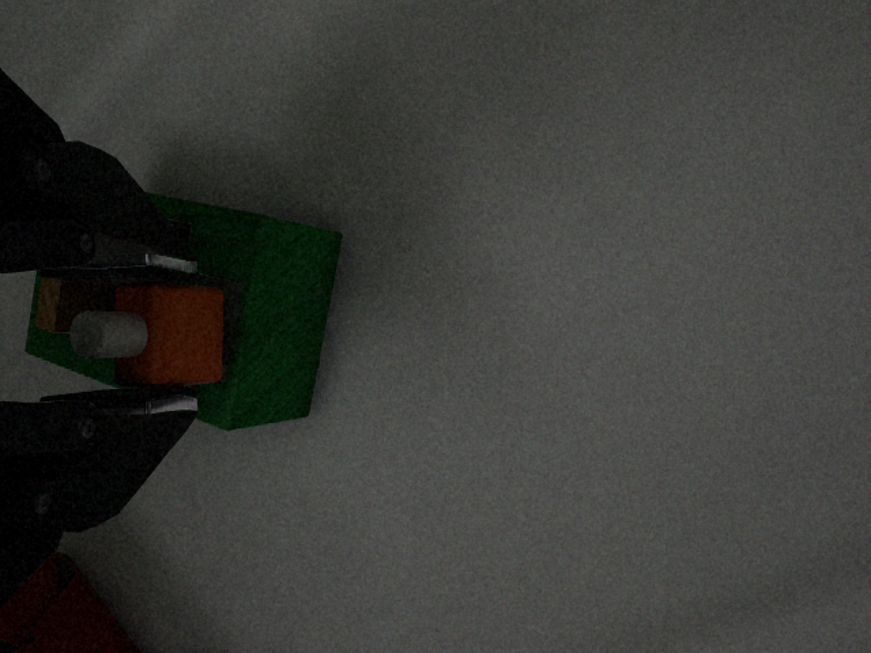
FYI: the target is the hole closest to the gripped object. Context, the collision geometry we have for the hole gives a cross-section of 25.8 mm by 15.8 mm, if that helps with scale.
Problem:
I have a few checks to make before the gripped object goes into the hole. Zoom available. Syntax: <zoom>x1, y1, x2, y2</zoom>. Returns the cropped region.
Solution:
<zoom>40, 230, 320, 510</zoom>
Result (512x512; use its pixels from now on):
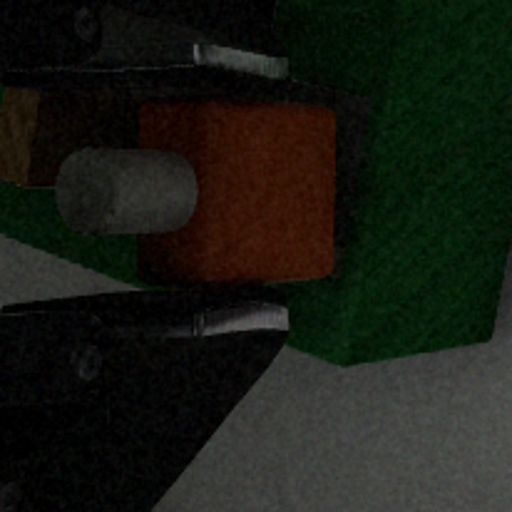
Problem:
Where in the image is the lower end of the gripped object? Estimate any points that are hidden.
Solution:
[303, 191]
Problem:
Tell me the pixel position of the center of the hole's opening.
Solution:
[310, 177]
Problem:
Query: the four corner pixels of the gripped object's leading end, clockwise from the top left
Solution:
[268, 110], [342, 109], [340, 274], [266, 271]
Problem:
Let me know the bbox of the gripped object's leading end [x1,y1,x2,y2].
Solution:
[266, 109, 342, 274]
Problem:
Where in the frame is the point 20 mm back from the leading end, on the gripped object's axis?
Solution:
[193, 191]
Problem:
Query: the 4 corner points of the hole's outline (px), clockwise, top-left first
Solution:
[284, 75], [369, 97], [337, 281], [255, 252]
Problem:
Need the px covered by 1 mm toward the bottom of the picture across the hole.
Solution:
7.0
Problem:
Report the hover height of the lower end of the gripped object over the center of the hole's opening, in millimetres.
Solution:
2.8
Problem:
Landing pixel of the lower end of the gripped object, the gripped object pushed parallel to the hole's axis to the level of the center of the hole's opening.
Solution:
[318, 191]
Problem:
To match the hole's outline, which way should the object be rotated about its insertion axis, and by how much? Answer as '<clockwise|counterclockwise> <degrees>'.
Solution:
clockwise 12
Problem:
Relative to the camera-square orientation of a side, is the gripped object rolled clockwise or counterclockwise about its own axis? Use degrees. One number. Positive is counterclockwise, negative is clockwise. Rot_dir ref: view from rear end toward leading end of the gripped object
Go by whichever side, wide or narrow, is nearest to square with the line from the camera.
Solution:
-1
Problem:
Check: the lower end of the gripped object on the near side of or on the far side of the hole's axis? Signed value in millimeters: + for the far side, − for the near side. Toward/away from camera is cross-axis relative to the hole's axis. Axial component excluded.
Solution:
-1.6
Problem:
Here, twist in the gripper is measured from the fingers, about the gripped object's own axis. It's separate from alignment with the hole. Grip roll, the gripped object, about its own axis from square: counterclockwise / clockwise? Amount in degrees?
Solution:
1° clockwise
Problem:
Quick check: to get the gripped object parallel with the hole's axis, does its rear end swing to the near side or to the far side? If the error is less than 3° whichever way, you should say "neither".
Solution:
far side
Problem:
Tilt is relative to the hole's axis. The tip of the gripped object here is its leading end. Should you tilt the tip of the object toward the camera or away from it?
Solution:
toward
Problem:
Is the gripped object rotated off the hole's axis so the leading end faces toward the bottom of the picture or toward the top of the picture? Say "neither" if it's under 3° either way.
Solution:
neither
